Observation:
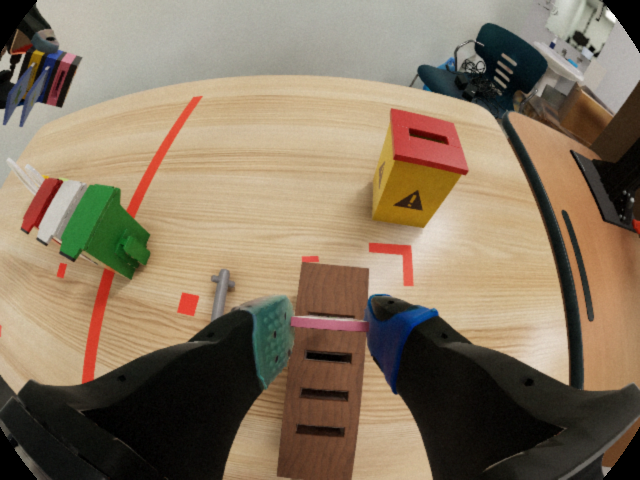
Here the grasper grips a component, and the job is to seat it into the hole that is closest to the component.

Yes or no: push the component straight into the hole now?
No. Tilt the component's top 4° right and 10° toward the top of the picture, pivoting on its leading end. Then guide it straight in.
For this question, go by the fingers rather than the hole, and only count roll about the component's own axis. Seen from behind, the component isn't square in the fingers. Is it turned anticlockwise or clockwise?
clockwise
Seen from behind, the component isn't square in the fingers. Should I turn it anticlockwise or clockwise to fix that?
anticlockwise
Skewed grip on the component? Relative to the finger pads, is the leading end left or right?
Left
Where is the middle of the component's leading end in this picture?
x=330, y=319
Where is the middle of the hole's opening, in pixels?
x=331, y=319
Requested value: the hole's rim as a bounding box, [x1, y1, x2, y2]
[307, 312, 354, 326]
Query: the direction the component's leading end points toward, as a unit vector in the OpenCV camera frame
[0.05, 0.28, 0.96]
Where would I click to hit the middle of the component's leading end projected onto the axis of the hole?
x=331, y=318
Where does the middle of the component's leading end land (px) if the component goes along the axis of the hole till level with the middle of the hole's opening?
x=330, y=319
